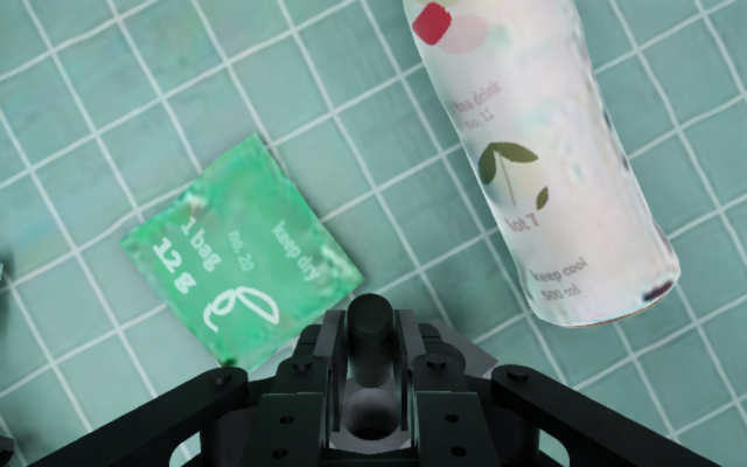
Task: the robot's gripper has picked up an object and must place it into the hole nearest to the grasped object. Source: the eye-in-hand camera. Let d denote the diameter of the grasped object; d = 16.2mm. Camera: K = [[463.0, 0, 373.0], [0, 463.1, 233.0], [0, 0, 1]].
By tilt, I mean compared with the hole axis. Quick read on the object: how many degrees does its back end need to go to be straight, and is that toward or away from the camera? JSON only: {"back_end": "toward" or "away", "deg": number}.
{"back_end": "away", "deg": 19}

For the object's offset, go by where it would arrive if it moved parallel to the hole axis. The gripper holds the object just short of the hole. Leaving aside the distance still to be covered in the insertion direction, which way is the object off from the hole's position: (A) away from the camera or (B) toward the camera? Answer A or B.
A

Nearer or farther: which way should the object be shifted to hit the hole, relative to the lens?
Nearer

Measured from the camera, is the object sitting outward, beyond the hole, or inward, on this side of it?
Outward
